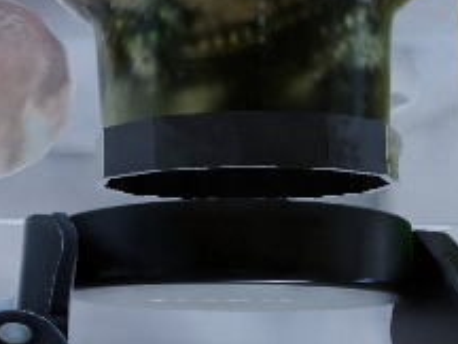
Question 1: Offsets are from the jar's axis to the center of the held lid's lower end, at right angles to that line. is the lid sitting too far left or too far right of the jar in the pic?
too far left
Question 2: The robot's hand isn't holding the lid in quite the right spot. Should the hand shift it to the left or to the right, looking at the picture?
It should shift it to the right.
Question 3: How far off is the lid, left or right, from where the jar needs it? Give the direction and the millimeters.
2.8 mm left
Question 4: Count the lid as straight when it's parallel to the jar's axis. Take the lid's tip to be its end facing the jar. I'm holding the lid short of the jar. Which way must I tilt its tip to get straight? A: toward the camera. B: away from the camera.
A
